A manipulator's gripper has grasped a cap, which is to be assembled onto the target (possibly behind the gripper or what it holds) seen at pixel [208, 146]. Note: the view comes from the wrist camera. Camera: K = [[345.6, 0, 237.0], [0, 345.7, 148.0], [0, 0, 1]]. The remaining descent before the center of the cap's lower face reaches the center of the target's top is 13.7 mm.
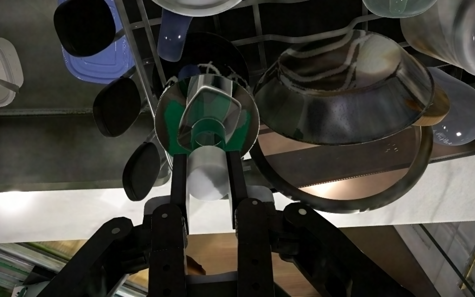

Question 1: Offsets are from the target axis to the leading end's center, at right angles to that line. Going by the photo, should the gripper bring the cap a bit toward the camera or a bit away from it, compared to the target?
A bit toward the camera, 3.3 mm.
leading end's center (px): (208, 164)
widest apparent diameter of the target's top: 36 px
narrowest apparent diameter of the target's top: 31 px
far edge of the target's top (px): (208, 161)
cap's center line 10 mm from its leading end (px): (208, 174)
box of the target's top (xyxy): [190, 130, 225, 161]
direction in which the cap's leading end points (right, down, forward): [-0.08, -0.51, 0.86]
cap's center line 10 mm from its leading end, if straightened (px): (208, 174)
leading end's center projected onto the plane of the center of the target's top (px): (208, 151)
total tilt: 1.1°
